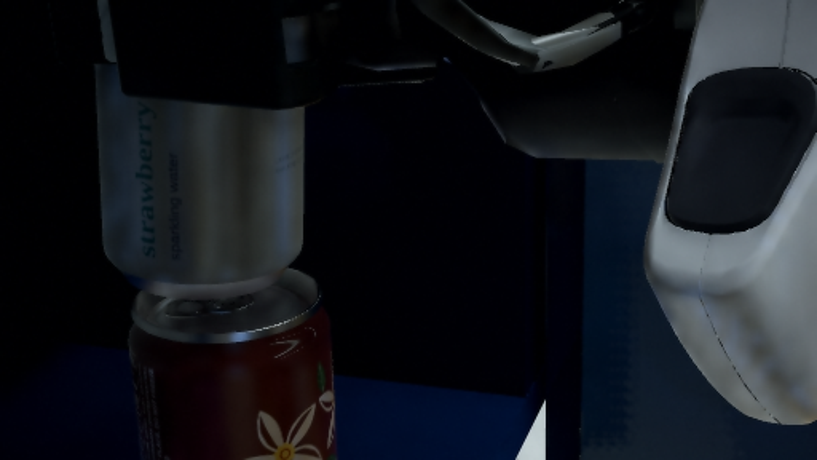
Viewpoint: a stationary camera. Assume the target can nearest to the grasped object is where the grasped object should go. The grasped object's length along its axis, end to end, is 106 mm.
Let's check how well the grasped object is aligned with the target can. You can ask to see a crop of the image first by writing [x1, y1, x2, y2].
[40, 30, 470, 460]
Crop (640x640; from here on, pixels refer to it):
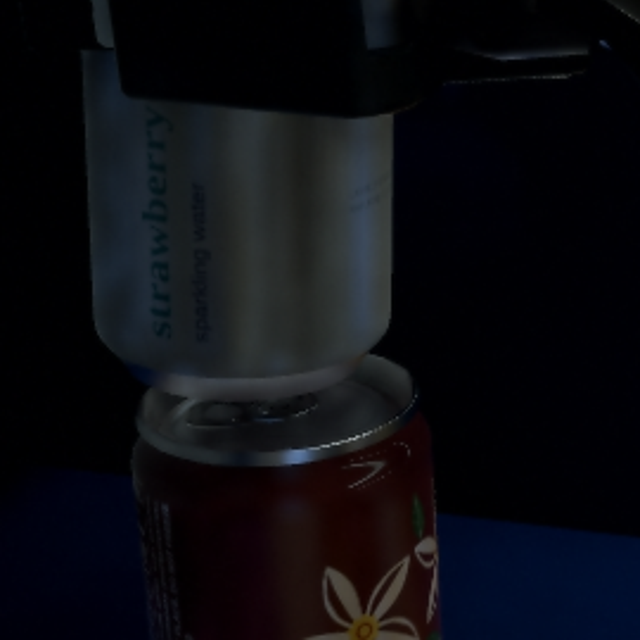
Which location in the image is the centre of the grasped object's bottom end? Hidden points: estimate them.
(244, 357)
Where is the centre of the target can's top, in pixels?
(278, 395)
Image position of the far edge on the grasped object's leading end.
(242, 316)
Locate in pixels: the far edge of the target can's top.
(273, 345)
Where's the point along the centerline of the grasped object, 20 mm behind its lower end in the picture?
(243, 261)
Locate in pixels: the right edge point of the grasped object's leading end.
(364, 354)
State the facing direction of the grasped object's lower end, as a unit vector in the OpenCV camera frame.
[-0.04, 0.94, 0.34]
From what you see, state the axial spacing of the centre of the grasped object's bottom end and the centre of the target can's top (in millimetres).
3
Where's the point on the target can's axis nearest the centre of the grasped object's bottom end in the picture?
(277, 383)
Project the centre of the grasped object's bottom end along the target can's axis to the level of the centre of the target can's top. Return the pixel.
(245, 369)
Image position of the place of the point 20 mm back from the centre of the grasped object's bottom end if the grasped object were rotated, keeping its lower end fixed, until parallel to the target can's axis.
(236, 261)
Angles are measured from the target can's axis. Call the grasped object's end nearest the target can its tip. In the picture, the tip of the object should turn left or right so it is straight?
right
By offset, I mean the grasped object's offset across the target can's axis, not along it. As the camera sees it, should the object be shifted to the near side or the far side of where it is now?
the near side
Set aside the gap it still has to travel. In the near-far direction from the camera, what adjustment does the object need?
Move it nearer the camera.
